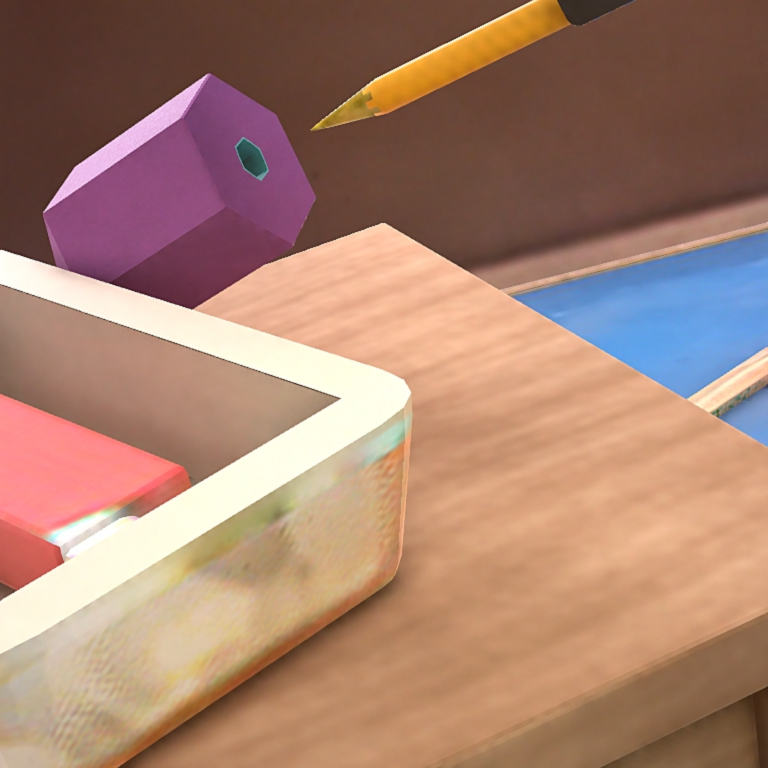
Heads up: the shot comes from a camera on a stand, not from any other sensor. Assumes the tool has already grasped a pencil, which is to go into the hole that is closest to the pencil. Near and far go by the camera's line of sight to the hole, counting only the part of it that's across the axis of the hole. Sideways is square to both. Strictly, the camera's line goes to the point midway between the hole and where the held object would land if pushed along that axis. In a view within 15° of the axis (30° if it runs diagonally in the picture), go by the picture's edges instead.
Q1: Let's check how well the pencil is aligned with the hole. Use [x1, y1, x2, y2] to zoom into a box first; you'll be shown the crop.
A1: [200, 20, 450, 270]
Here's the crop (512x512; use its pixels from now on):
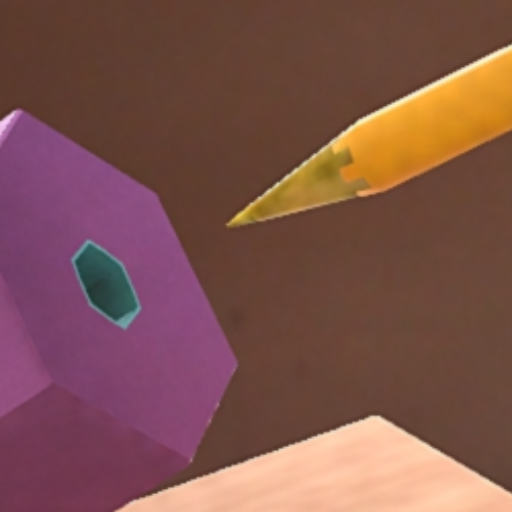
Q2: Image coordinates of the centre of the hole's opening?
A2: (106, 284)
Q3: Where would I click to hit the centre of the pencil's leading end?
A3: (227, 226)
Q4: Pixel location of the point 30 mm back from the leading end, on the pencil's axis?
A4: (459, 112)
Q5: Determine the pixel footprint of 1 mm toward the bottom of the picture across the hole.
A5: 8.8
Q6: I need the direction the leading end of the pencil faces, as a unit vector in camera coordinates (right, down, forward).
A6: [-0.85, 0.36, 0.39]
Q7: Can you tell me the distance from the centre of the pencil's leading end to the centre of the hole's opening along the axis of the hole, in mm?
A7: 19.9 mm
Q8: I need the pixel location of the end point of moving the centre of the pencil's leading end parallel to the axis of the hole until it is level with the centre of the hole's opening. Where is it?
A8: (97, 311)
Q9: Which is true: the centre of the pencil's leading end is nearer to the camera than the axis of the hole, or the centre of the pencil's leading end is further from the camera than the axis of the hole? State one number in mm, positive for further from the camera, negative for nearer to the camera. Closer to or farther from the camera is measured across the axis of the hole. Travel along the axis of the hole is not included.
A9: -5.2
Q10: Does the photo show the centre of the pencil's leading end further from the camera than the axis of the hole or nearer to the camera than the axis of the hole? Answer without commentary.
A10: nearer
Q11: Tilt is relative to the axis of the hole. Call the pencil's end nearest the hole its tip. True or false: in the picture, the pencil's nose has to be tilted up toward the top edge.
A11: False
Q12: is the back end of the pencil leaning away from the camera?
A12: yes
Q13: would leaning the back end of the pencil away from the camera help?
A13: no
